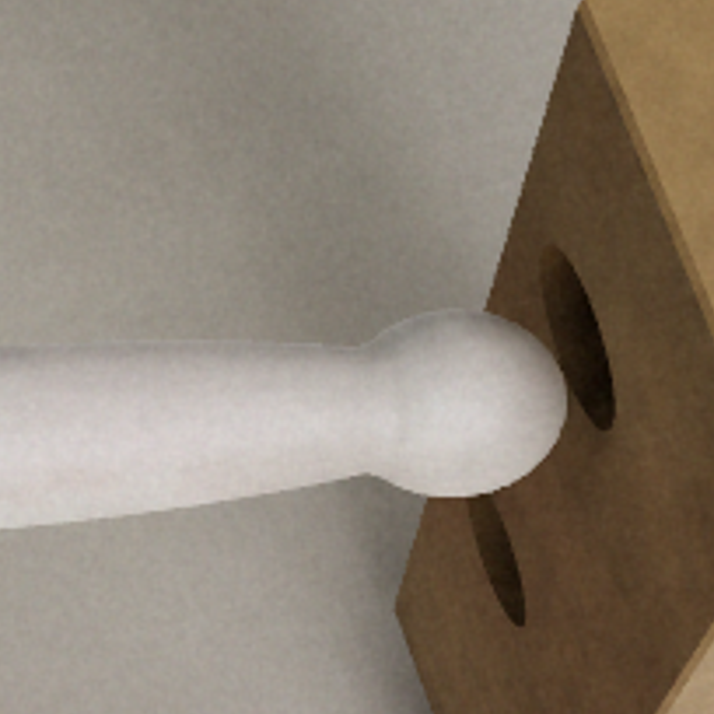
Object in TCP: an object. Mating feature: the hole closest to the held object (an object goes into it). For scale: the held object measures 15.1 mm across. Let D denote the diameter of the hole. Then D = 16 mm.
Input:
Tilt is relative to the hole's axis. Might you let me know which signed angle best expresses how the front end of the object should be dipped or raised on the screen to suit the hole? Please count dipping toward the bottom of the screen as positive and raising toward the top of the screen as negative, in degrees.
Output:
-12.9°

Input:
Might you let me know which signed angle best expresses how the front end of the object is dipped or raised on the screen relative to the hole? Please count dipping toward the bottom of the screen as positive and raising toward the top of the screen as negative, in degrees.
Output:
+12.9°

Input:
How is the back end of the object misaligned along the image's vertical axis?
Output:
Tilted up

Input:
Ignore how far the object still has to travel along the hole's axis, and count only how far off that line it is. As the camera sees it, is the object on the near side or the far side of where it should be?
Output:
the far side

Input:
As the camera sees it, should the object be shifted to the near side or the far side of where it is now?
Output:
the near side

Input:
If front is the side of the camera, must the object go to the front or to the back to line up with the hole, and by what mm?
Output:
To the front, 3.4 mm.

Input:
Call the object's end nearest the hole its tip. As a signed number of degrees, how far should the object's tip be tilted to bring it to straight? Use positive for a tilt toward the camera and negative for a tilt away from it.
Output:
+7.9°

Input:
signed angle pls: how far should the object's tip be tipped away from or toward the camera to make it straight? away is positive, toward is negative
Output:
-7.9°

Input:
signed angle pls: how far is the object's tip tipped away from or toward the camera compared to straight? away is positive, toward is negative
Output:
+7.9°

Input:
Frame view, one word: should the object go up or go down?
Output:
up

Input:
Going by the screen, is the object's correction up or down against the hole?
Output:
The correction is up on the screen.

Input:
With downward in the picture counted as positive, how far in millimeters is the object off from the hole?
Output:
+4.1 mm
